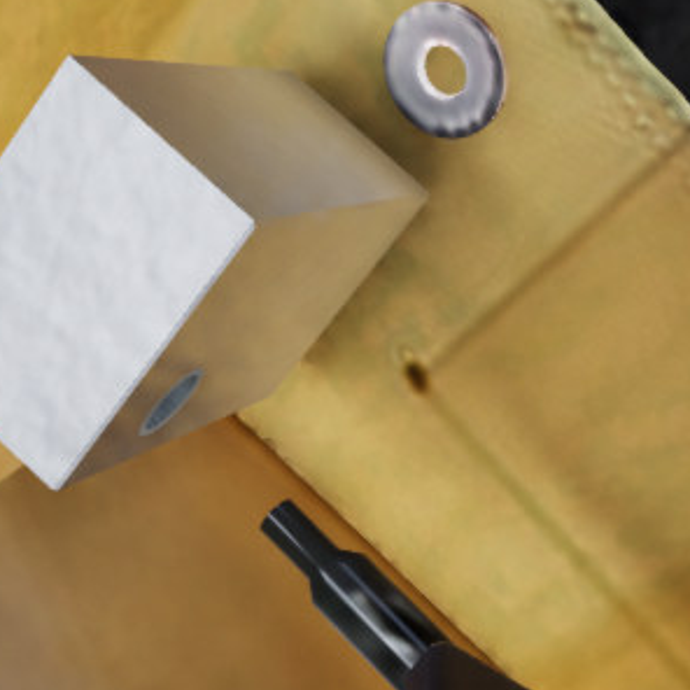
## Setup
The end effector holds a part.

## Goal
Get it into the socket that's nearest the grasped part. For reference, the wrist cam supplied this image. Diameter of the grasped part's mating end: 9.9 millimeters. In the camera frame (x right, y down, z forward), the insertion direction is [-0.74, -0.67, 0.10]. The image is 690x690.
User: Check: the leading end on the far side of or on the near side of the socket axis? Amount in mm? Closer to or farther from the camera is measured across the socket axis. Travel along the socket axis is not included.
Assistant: 7.5 mm to the near side
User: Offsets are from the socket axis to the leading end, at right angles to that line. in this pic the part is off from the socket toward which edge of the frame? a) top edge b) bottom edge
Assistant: b
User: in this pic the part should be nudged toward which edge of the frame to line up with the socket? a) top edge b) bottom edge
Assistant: a
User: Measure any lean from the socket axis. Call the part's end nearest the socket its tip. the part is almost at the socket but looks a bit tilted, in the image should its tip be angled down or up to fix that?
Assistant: its tip should be angled down.
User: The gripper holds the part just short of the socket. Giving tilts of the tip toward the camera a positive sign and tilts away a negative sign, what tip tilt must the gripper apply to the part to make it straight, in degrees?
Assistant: +9°
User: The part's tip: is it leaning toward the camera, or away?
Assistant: away
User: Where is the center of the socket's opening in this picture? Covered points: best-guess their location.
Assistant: (172, 402)
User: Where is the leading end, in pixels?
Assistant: (275, 514)
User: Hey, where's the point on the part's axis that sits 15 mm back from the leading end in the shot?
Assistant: (349, 589)
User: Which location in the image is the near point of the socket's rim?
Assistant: (166, 396)
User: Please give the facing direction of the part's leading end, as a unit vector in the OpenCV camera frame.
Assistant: [-0.69, -0.67, 0.26]
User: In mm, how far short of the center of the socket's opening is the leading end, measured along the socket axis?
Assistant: 23.3 mm
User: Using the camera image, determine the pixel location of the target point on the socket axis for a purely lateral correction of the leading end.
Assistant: (289, 509)
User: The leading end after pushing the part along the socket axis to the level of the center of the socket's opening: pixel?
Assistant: (154, 403)
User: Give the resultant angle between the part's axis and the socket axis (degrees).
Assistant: 10
